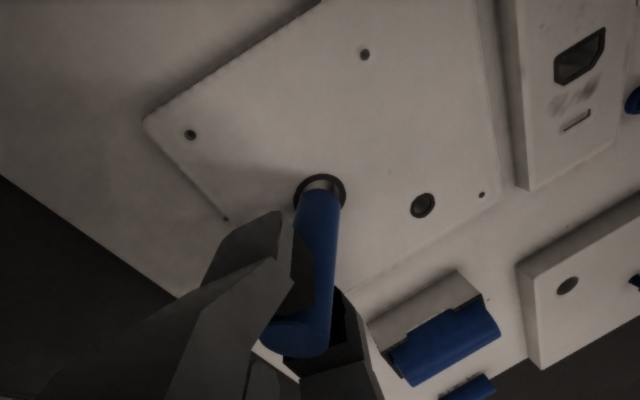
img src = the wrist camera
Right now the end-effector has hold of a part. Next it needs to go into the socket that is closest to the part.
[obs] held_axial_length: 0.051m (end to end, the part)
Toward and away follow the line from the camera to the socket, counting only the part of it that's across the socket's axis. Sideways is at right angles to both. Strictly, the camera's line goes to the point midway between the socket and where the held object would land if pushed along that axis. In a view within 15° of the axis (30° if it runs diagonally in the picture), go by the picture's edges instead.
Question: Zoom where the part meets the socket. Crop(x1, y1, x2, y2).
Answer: crop(250, 160, 470, 380)
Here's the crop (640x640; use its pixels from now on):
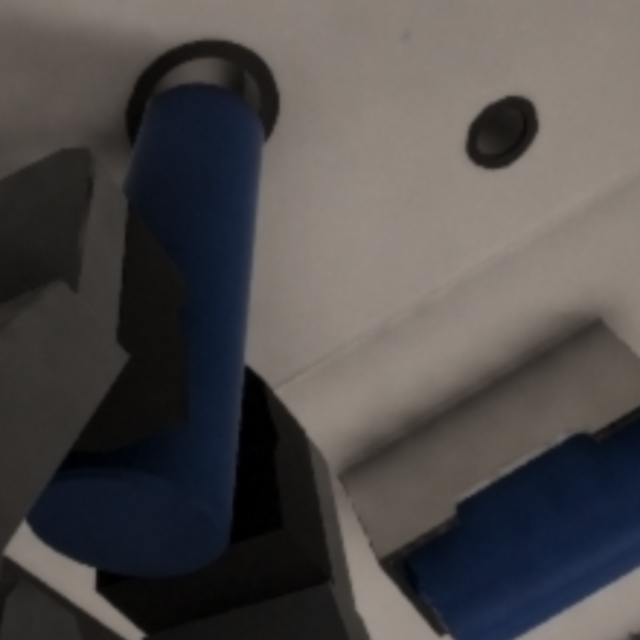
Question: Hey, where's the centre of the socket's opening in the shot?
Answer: [204, 114]
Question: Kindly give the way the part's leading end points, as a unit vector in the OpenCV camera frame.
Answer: [0.12, -0.58, 0.81]
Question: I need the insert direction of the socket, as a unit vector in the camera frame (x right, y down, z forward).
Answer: [-0.24, -0.44, 0.87]
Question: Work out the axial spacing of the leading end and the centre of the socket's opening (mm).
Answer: 5.4
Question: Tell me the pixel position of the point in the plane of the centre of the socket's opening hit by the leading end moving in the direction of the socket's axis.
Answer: [193, 113]
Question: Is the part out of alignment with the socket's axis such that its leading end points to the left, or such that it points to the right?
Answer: right
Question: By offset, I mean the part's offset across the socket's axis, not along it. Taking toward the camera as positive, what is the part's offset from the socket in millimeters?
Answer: 0.8 mm
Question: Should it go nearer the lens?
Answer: No
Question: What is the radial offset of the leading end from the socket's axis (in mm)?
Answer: 1.5
